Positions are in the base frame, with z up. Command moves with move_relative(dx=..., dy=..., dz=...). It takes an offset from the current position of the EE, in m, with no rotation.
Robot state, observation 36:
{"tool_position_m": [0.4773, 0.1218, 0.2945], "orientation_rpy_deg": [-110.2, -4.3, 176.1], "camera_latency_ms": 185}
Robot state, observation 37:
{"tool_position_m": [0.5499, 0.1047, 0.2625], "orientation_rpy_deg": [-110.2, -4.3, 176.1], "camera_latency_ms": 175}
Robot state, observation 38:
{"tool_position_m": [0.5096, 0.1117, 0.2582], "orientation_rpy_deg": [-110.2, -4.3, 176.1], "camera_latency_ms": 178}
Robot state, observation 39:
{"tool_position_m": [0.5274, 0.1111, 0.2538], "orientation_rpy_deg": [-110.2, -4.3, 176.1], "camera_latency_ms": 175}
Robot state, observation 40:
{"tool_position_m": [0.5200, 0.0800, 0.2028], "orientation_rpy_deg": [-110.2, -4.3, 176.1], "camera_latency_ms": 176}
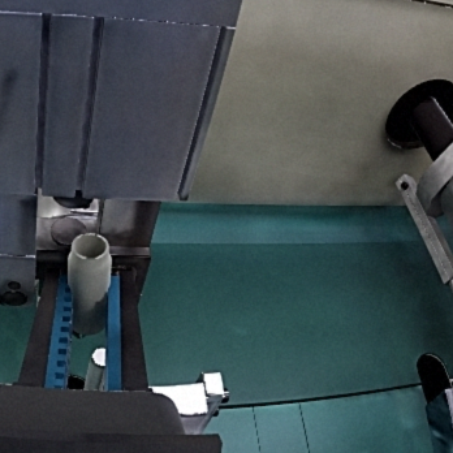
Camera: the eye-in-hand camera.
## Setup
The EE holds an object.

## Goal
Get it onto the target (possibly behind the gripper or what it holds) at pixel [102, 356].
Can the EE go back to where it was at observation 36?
move_relative(dx=-0.0427, dy=0.0418, dz=0.0917)
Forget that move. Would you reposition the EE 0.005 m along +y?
move_relative(dx=0.0000, dy=0.0050, dz=0.0000)
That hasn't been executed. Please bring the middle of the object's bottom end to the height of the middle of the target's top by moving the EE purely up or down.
move_relative(dx=0.0000, dy=0.0000, dz=-0.0205)
